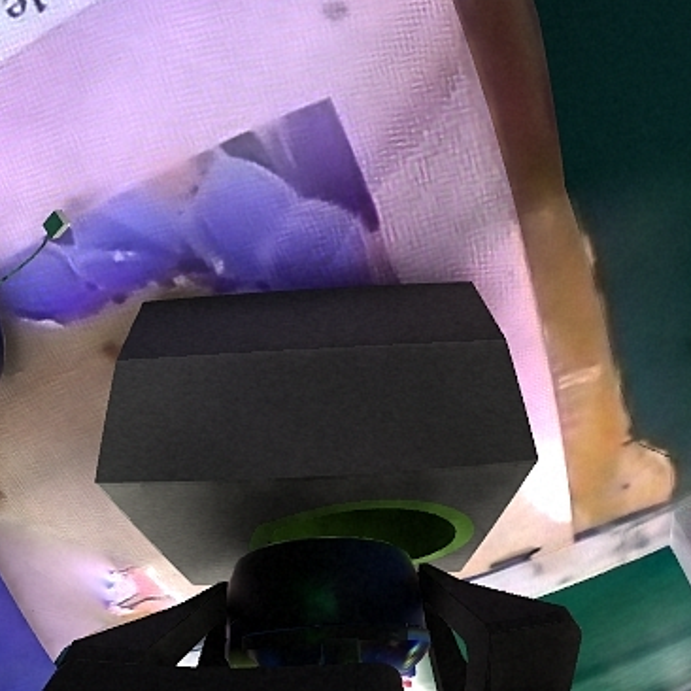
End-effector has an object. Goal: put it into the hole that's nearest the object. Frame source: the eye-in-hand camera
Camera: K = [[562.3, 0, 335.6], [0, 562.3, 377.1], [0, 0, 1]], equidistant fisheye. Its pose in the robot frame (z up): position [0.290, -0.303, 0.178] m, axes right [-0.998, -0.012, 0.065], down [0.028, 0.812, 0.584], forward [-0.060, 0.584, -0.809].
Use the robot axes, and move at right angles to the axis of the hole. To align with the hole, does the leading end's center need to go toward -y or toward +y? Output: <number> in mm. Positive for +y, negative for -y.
+6.5
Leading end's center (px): [322, 560]
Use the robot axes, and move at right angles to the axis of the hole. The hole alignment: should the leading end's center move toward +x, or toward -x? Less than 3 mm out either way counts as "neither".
-x
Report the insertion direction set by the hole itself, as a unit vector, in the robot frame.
[0.00, -0.33, -0.94]
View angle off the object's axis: 74 degrees
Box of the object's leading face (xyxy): [237, 533, 406, 580]
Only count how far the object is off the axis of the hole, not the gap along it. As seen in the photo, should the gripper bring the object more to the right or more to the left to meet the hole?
It should bring it more to the right.
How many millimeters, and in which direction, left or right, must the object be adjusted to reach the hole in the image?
13.7 mm, right
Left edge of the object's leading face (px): [238, 564]
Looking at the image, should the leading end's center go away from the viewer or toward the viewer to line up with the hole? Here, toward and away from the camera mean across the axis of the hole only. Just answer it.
Away
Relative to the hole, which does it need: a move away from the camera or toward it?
away
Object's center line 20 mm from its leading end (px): [326, 619]
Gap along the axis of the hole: 7.3 mm
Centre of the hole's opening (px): [362, 543]
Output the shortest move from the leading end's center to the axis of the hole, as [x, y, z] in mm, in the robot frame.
[-14.1, 6.5, -2.3]
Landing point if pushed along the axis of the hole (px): [321, 539]
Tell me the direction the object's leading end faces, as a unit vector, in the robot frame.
[0.00, -0.34, -0.94]
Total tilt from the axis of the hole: 1 degree
